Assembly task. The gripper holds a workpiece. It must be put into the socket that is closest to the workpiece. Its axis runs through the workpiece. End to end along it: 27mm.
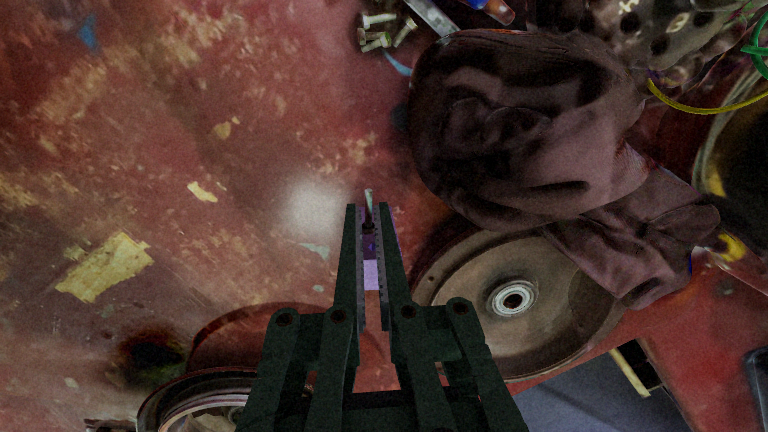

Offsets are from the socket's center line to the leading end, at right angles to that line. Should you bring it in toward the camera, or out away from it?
Out away from it

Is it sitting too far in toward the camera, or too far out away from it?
Too far in toward the camera

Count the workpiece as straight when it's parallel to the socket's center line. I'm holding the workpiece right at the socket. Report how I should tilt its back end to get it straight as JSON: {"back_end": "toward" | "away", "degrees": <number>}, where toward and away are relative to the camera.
{"back_end": "away", "degrees": 5}

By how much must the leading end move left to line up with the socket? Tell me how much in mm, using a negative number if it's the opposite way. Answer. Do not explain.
-4.5
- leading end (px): (368, 230)
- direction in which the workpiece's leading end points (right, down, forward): [0.00, 0.84, 0.55]
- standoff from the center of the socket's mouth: 15.1 mm
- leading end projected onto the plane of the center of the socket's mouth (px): (368, 252)
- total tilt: 5 deg
